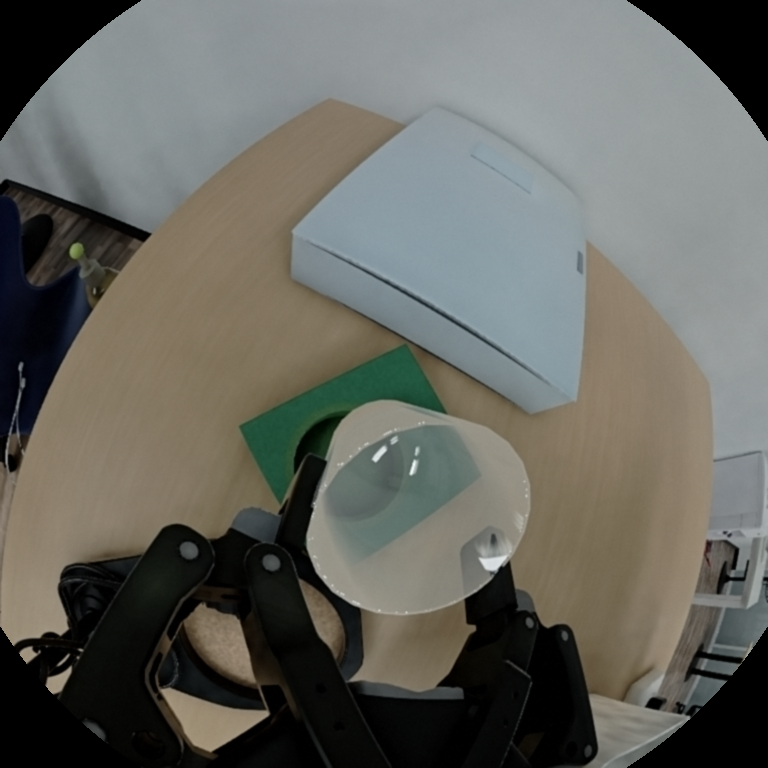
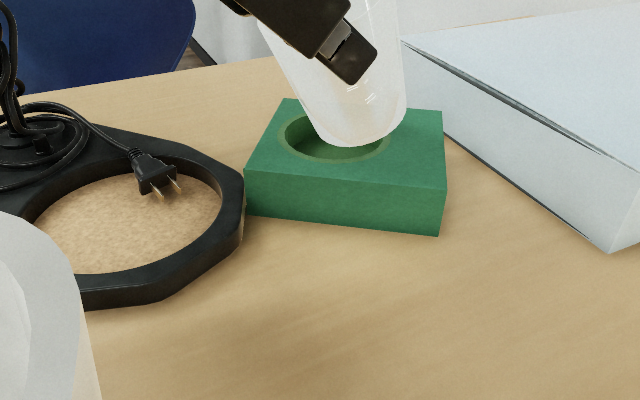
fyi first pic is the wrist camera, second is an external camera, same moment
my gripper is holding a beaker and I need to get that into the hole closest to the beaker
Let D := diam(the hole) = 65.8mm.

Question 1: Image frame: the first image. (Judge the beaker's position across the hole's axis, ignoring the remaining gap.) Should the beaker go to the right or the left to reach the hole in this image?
The left
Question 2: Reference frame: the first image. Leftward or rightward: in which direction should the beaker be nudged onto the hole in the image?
Leftward
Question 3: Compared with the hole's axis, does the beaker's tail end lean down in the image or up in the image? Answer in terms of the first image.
down
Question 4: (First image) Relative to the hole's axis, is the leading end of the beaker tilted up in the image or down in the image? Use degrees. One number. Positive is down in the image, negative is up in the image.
-21
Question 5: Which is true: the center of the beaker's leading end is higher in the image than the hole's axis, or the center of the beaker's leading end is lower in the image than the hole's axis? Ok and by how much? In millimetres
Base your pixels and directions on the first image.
higher, 6.3 mm
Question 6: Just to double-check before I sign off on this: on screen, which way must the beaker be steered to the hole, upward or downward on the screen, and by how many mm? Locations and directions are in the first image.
Downward, 6.3 mm
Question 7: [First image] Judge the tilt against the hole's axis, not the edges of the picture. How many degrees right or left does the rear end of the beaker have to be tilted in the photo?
5° right.
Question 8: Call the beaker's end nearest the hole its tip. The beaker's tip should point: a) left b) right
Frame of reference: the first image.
a
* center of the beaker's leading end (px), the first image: (385, 454)
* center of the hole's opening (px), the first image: (350, 466)
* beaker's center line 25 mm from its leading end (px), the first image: (394, 471)
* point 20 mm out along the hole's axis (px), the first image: (357, 465)
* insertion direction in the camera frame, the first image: [-0.28, 0.27, 0.92]
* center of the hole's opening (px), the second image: (333, 133)
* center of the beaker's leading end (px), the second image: (359, 113)
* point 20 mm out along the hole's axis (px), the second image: (334, 106)
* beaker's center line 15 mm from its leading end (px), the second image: (353, 95)
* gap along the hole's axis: 17.7 mm
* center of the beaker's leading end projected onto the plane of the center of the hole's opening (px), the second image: (358, 138)
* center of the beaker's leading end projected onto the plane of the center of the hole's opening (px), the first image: (376, 456)
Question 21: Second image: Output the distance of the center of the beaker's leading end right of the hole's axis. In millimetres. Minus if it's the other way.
16.3
